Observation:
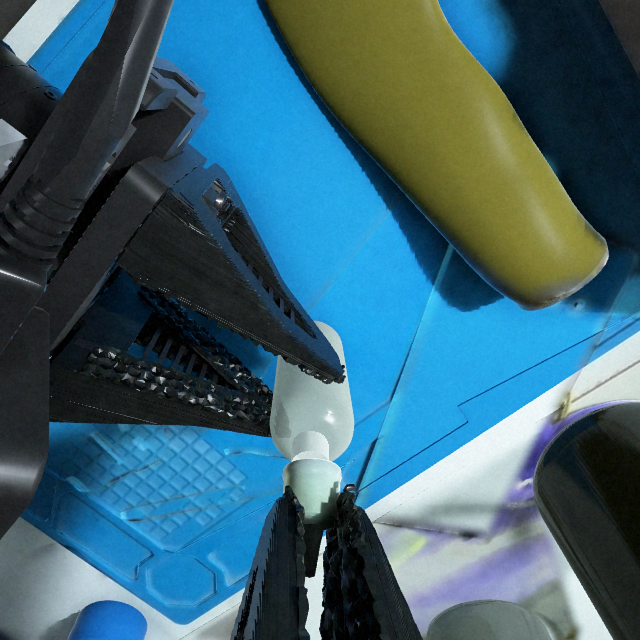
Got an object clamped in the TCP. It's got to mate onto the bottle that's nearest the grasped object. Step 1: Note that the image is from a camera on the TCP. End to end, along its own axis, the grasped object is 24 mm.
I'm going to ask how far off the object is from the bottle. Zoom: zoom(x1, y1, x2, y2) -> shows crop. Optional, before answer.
zoom(160, 350, 410, 600)
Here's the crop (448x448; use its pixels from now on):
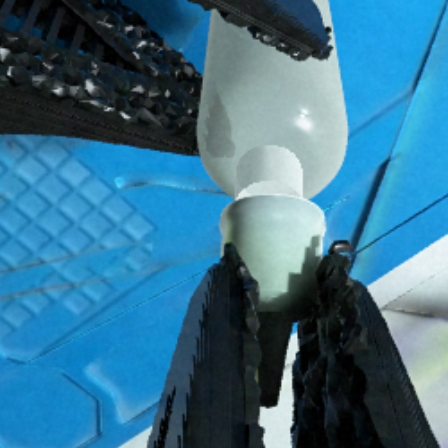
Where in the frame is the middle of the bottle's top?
(268, 209)
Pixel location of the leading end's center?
(272, 218)
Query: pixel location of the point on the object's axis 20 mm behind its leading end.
(269, 370)
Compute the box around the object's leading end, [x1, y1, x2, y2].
[219, 193, 325, 241]
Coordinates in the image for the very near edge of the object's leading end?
(271, 193)
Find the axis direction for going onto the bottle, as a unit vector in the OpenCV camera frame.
[-0.02, -0.38, 0.92]
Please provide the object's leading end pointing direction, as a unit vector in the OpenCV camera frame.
[0.01, -0.73, 0.68]
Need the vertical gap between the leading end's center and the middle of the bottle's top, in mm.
10.6 mm
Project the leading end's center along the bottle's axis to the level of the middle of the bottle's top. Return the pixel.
(272, 171)
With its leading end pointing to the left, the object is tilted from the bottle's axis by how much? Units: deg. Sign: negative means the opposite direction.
-1
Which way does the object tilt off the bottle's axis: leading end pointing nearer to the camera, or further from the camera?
Nearer
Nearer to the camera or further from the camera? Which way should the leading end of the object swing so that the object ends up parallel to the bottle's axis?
Further
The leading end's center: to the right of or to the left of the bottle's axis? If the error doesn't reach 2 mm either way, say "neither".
neither
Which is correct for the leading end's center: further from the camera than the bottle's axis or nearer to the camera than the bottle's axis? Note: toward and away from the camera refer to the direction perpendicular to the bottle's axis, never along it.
Nearer
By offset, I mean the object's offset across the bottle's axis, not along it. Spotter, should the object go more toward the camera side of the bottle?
No
